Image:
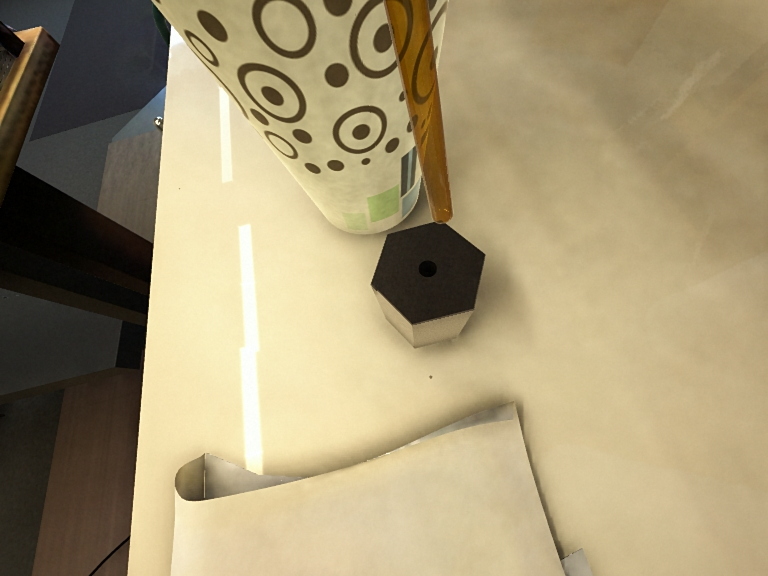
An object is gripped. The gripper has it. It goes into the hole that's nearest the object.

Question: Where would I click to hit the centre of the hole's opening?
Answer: (427, 268)

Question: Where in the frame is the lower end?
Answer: (442, 216)

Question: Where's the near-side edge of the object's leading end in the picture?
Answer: (441, 225)

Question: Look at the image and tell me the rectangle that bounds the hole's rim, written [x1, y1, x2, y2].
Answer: [418, 260, 437, 277]

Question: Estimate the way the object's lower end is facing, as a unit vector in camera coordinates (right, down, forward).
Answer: [0.29, 0.44, 0.85]

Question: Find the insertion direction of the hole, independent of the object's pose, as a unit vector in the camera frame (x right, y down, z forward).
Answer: [0.12, 0.35, 0.93]

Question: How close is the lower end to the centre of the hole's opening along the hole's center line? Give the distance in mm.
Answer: 29 mm

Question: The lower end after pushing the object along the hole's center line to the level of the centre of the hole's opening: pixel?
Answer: (436, 271)

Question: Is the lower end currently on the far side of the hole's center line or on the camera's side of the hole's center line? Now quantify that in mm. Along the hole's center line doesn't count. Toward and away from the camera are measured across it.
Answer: Camera's side, 1 mm

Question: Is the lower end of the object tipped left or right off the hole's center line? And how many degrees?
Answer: Right, 11 deg

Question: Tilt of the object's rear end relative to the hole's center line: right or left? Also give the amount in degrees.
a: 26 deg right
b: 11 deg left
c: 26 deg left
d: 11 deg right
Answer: b

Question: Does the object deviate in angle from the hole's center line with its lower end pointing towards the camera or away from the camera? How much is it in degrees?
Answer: Towards, 5 deg
